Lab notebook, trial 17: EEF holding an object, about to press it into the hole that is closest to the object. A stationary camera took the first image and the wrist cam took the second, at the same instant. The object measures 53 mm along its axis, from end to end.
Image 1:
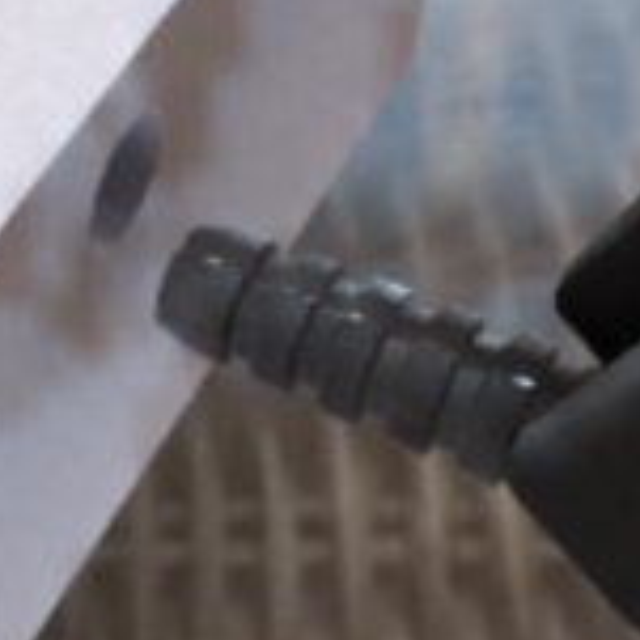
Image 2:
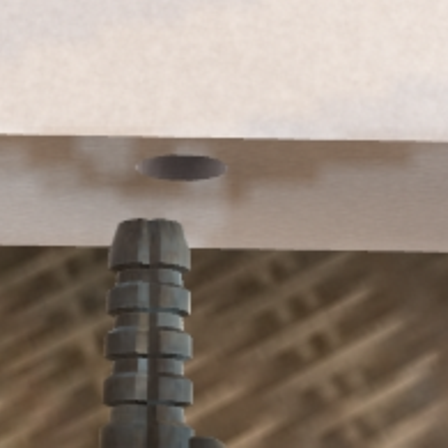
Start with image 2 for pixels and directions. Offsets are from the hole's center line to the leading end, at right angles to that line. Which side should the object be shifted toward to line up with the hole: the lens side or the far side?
the lens side

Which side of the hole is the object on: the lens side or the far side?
the far side

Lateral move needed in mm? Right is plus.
3 mm
